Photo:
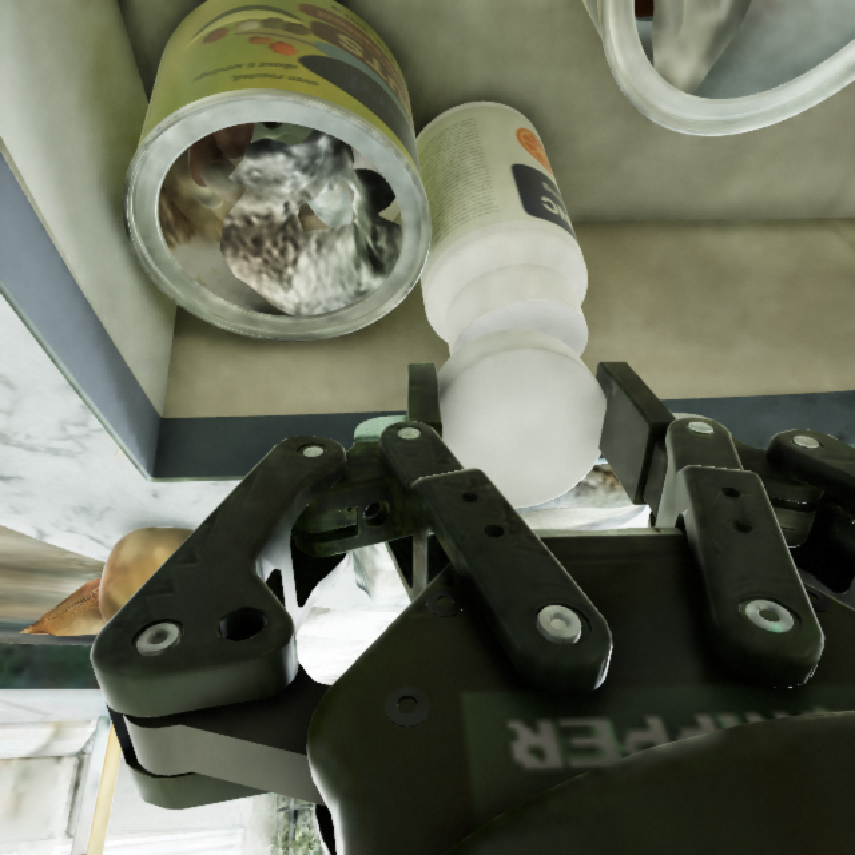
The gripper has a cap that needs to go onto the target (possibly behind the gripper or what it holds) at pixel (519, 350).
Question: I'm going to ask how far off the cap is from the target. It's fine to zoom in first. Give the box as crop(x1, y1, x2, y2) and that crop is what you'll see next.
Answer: crop(350, 240, 650, 540)
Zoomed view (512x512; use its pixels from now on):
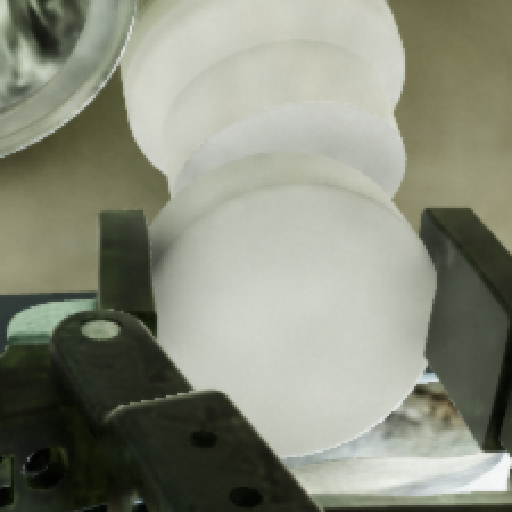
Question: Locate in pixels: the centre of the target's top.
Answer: [288, 188]
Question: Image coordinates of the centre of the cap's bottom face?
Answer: [272, 288]
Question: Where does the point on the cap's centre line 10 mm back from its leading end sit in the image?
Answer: [283, 315]
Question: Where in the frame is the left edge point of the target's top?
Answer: [173, 217]
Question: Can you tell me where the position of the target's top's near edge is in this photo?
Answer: [271, 107]
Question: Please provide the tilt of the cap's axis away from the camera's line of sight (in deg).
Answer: 27
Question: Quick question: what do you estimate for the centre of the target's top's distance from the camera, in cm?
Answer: 18.9 cm
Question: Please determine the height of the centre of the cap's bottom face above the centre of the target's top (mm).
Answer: 19.6
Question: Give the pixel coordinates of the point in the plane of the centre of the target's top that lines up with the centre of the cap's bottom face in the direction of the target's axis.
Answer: [252, 197]
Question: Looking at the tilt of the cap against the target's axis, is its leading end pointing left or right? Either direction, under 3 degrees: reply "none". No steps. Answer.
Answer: left
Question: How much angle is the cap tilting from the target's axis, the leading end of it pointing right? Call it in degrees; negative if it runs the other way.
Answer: -4
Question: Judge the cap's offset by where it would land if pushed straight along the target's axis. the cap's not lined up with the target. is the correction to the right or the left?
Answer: to the right
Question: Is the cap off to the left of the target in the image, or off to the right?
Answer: It's off to the left.
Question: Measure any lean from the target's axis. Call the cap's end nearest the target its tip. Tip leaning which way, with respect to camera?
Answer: Away from the camera.
